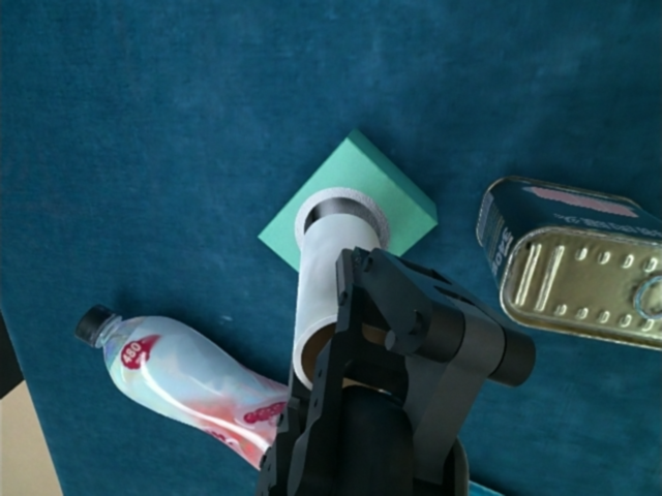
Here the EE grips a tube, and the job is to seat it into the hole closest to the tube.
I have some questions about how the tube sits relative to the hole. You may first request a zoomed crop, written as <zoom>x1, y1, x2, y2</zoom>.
<zoom>280, 180, 420, 320</zoom>
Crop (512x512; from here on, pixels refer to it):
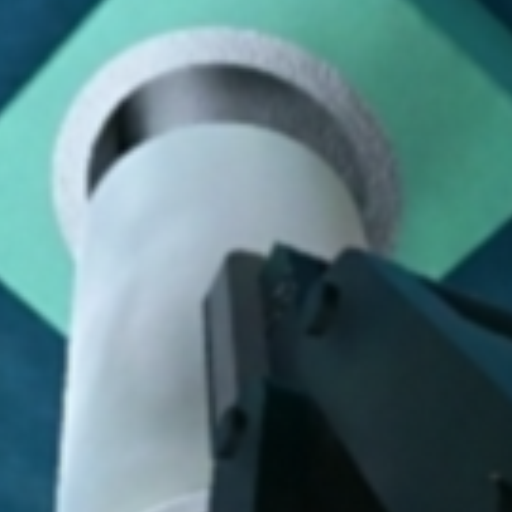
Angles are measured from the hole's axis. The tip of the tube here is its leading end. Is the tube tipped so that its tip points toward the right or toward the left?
Its tip points toward the left.
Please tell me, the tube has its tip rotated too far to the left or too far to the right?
Too far to the left.
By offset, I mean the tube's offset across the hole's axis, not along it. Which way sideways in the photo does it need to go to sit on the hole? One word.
left
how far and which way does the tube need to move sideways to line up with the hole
3.0 mm left
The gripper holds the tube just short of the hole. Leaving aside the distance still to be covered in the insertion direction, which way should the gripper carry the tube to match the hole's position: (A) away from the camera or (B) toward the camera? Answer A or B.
B
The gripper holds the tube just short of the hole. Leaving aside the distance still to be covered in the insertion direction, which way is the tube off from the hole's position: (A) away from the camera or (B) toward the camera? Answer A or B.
A
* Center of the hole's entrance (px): [224, 198]
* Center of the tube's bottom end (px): [220, 253]
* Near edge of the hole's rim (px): [275, 72]
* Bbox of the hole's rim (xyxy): [86, 62, 367, 324]
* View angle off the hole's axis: 24 degrees
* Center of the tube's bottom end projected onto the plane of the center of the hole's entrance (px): [237, 213]
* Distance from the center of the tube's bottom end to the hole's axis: 3.5 mm
